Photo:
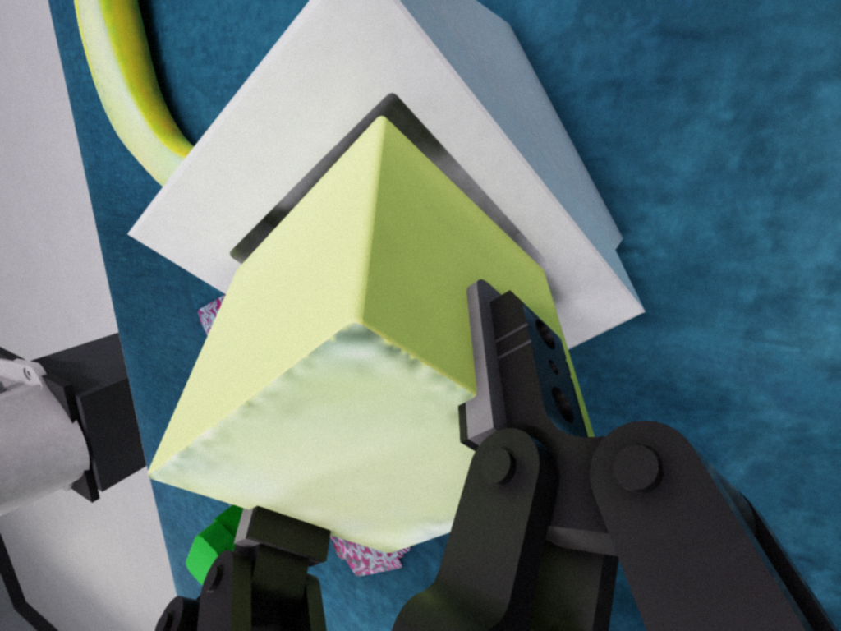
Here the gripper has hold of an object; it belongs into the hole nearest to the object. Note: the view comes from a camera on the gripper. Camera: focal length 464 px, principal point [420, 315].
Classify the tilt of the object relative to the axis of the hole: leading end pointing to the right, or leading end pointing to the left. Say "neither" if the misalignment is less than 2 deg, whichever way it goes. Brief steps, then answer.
Leading end at [390, 269]
50 mm back along its center line: [381, 401]
If it were straight, that would be at [381, 400]
The difference has a component of 0.3 px to the right
At about 4.11 px/mm, that's 0.3 / 4.11 = 0.1 mm
Its rear end leans asin(0.1 / 50) = 0° that way
So: neither
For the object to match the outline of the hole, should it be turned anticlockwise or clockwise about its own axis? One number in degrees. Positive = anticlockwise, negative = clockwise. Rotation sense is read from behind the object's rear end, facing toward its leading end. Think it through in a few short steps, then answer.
Across its leading end, its midline runs from [297, 200] to [462, 323]
Matched to the hole, that would run from [301, 197] to [459, 325]
So it's rolled about 3° anticlockwise
So: -3
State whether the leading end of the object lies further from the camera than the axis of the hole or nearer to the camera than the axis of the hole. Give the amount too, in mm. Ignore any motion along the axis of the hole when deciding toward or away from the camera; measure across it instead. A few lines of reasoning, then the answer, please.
Leading end at [390, 269], hole at [391, 260]
Gap along the axis ≈ 0.5 mm
Pushed straight in, it lands at [390, 268]
Its miss has a component of 8.4 px further from the camera
Scale that way ≈ 2.46 px/mm
Offset = 8.4 / 2.46 = 3.4 mm
So: 3.4 mm further
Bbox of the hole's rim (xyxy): [226, 89, 551, 362]
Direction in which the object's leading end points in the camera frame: [0.00, -0.72, 0.70]
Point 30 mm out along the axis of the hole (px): [386, 329]
